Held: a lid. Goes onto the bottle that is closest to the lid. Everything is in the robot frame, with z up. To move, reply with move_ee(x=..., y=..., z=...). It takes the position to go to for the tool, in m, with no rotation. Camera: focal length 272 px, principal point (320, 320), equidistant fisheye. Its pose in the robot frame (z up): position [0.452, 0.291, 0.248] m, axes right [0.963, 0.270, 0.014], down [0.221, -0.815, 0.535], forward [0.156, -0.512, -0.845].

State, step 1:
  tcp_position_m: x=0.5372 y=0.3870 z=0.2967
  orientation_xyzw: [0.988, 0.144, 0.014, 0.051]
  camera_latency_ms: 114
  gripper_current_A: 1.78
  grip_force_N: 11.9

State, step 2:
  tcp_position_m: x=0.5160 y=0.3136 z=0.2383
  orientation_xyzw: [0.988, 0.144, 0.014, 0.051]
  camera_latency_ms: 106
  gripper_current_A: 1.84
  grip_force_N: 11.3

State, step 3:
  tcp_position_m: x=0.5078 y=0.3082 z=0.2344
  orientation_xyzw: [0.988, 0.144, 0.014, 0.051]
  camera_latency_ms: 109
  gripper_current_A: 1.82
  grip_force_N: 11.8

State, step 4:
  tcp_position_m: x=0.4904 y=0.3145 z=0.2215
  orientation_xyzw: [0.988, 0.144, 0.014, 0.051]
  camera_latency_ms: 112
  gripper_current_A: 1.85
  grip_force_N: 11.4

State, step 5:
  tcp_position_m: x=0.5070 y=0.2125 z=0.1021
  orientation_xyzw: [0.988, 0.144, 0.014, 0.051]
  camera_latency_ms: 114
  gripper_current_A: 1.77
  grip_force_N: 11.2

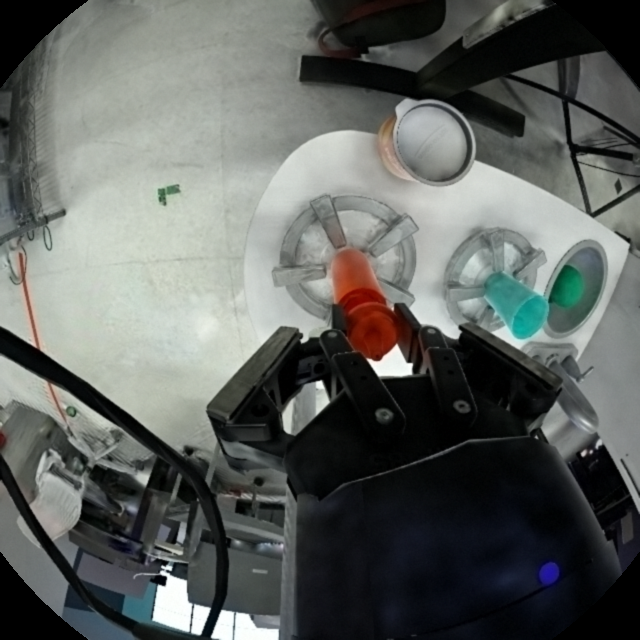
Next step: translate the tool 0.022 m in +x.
move_ee(x=0.5290, y=0.2125, z=0.1021)
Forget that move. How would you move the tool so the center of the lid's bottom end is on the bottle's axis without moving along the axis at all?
move_ee(x=0.5050, y=0.2115, z=0.1021)
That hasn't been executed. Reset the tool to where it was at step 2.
move_ee(x=0.5160, y=0.3136, z=0.2383)
